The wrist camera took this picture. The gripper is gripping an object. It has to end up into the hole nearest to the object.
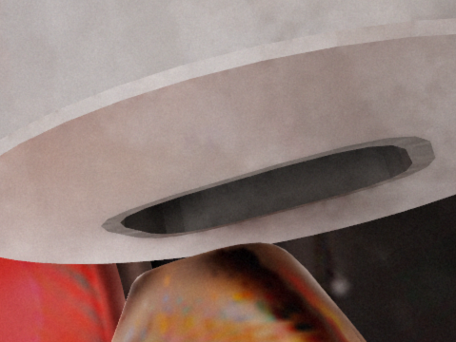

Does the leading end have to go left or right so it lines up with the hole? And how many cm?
right, 0.6 cm
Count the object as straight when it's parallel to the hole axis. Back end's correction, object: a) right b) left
a
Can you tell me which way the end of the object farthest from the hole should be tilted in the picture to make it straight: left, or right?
Right
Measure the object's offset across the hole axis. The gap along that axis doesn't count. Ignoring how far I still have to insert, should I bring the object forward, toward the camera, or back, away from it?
I should bring it forward.
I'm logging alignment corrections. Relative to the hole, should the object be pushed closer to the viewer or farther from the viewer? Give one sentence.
It should be pushed closer to the viewer.
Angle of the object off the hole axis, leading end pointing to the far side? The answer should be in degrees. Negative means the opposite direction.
14
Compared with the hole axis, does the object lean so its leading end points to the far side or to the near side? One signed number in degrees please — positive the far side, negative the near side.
14
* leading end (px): (216, 268)
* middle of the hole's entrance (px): (260, 197)
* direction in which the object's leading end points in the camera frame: [-0.05, -0.78, 0.62]
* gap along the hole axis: 0.6 cm
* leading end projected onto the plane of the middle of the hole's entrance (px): (206, 215)
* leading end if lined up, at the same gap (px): (274, 253)
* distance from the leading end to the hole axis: 0.7 cm
